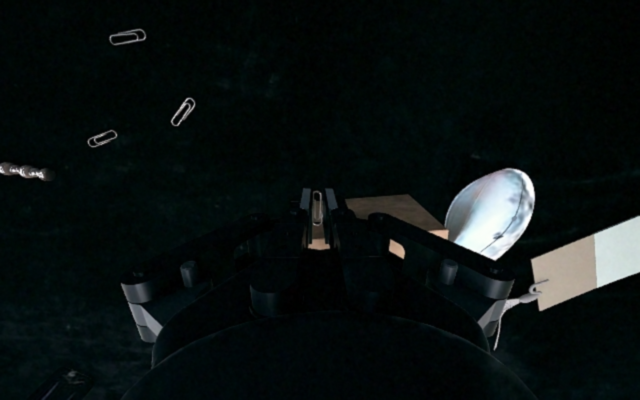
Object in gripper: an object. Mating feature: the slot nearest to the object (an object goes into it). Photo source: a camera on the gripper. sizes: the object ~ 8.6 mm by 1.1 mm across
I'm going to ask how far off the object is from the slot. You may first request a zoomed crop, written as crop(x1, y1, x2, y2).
crop(270, 160, 370, 260)
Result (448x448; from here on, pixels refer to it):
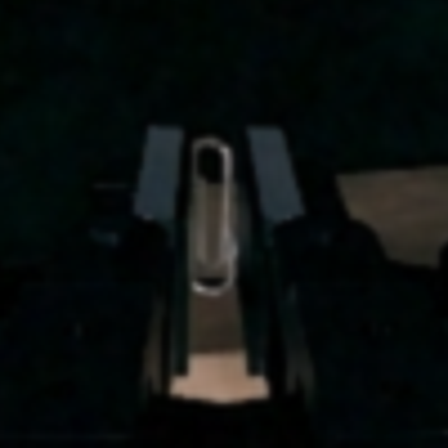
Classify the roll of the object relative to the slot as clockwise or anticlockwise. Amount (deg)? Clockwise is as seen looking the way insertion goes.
Unclear from this view: somewhere between 42.0° clockwise and 1.0° clockwise. I'd look again from closer, or from another side.
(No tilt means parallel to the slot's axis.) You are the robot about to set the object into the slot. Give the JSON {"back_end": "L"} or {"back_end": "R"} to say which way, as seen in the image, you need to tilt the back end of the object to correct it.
{"back_end": "L"}
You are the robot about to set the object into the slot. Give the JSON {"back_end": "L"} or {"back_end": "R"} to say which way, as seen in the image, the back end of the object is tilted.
{"back_end": "R"}
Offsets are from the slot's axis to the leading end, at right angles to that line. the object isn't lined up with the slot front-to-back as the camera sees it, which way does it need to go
back, away from the camera
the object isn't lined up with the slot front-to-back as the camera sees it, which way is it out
forward, toward the camera
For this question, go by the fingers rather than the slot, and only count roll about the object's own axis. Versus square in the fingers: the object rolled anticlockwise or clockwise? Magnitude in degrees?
Unclear from this view: somewhere between 29.0° clockwise and 11.0° anticlockwise. A closer look or another angle would help.
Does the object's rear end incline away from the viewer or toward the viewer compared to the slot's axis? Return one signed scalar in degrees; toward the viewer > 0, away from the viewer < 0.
+11.6
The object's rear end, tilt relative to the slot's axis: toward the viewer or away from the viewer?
toward
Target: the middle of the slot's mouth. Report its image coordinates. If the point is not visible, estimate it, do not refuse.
[212, 281]
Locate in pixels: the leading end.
[208, 293]
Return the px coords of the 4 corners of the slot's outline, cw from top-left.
[183, 280], [242, 276], [242, 283], [182, 287]
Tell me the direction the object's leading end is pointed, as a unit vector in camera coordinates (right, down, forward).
[-0.04, 0.85, 0.52]
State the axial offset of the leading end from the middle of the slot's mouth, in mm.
1.4
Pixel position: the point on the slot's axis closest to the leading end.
[211, 274]
